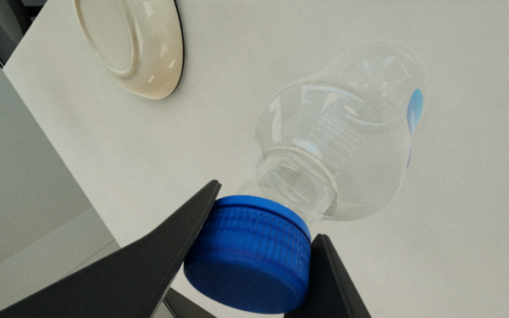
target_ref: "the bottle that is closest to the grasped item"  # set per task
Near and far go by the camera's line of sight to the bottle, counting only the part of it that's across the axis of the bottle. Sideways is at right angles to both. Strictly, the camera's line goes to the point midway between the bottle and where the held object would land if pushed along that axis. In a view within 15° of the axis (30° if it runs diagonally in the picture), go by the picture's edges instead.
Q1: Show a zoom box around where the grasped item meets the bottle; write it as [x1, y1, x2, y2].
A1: [160, 120, 330, 290]
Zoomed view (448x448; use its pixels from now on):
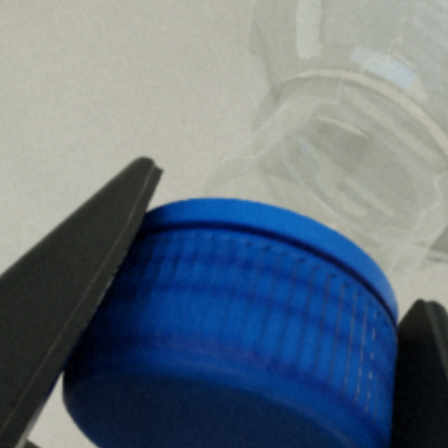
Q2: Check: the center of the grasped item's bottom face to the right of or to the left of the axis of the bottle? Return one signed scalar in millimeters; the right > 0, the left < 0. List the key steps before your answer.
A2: Leading end at x=250, y=293, bottle at x=287, y=252
Gap along the axis ≈ 7.7 mm
Pushed straight on, it lands at x=287, y=250
Its miss has a component of 1.7 px to the left
Scale that way ≈ 8.55 px/mm
Offset = 1.7 / 8.55 = 0.2 mm
Final answer: -0.2
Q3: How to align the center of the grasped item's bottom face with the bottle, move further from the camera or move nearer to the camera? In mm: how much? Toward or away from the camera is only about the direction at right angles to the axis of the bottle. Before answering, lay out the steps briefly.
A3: Leading end at x=250, y=293, bottle at x=287, y=252
Gap along the axis ≈ 7.7 mm
Pushed straight on, it lands at x=287, y=250
Its miss has a component of 1.9 px nearer to the camera
Scale that way ≈ 4.89 px/mm
Offset = 1.9 / 4.89 = 0.4 mm
Final answer: 0.4 mm further
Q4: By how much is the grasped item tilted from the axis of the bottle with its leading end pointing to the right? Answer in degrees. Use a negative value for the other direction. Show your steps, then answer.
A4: Leading end at x=250, y=293
10 mm back along its center line: x=230, y=380
If it were straight, that would be at x=194, y=361
The difference has a component of 39.5 px to the right
At about 10.24 px/mm, that's 39.5 / 10.24 = 3.9 mm
Its rear end leans asin(3.9 / 10) = 23° that way, so its leading end points to the left
Final answer: -23
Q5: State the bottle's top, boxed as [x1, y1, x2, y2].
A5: [199, 158, 390, 338]
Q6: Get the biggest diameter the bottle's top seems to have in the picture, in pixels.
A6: 228
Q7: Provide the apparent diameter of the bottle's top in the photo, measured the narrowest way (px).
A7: 131
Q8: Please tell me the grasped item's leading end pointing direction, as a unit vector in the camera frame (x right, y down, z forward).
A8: [0.21, -0.64, 0.74]
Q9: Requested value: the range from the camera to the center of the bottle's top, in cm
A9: 7.9 cm
